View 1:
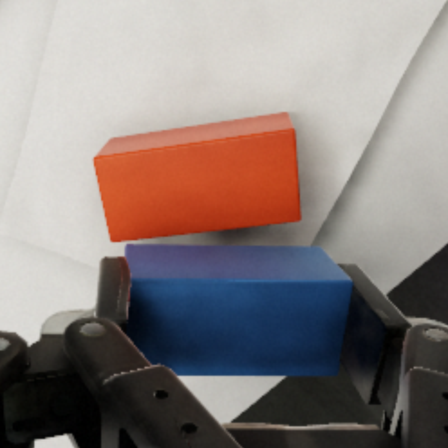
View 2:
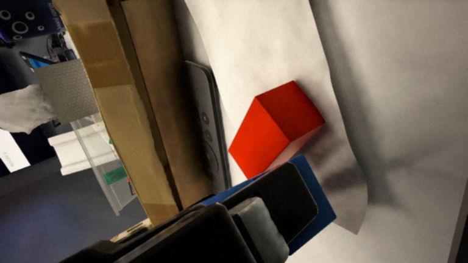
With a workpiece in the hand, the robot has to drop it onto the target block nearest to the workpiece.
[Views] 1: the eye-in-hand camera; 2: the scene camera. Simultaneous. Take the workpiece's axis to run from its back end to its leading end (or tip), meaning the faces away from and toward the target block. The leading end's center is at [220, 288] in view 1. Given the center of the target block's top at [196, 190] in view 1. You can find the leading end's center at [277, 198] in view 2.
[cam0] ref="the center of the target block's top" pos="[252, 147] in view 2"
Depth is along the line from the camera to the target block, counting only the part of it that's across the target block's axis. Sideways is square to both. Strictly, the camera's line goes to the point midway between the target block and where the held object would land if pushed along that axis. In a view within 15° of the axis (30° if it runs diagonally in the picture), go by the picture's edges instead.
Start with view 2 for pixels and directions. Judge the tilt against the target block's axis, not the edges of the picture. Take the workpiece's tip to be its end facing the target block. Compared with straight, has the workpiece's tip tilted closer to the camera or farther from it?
Farther from the camera.

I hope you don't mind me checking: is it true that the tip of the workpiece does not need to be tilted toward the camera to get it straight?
No

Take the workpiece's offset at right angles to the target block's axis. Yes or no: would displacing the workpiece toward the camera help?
No

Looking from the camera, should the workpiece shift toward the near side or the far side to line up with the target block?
Far side

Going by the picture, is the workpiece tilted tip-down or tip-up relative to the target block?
tip-down

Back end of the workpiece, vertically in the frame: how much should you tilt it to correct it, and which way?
4°, down

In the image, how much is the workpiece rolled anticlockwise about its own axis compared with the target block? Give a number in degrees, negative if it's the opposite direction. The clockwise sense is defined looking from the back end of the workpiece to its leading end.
-11

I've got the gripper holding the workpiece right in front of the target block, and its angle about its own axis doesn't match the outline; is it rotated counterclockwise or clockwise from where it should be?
It's rotated 11° clockwise from where it should be.
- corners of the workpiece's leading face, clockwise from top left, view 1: [124, 243], [321, 245], [309, 330], [124, 329]
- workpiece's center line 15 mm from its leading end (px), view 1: [227, 308]
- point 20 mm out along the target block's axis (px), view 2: [222, 163]
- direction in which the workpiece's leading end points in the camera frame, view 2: [0.77, -0.26, 0.58]
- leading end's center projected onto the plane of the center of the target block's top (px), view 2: [288, 190]
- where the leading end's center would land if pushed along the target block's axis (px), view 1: [221, 277]
